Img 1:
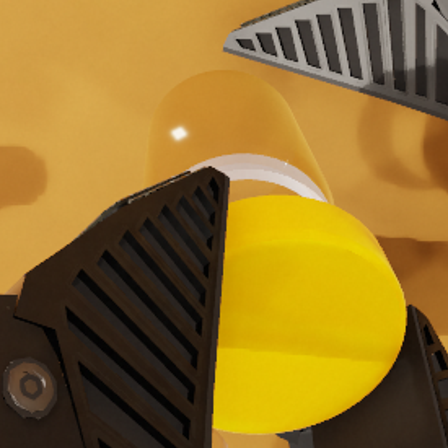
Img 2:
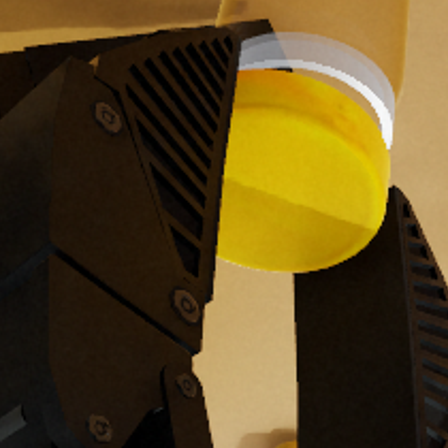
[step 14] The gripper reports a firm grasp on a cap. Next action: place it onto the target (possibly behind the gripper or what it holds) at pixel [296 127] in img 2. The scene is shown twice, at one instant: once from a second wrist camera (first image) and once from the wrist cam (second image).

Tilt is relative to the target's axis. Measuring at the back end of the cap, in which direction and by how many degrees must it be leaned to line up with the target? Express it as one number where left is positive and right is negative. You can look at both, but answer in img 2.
-2°
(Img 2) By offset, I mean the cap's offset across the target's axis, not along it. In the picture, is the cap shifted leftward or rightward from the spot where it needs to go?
It's shifted leftward.
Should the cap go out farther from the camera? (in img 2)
Yes
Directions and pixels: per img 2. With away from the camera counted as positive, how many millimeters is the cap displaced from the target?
-2 mm
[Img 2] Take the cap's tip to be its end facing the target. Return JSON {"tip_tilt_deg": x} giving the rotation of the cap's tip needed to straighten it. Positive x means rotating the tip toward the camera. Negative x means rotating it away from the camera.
{"tip_tilt_deg": 7}
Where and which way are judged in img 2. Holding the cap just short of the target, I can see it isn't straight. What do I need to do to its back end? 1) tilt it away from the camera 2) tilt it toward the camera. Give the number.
1
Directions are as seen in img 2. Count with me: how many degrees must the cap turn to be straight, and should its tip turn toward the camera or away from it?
7 degrees, toward the camera.
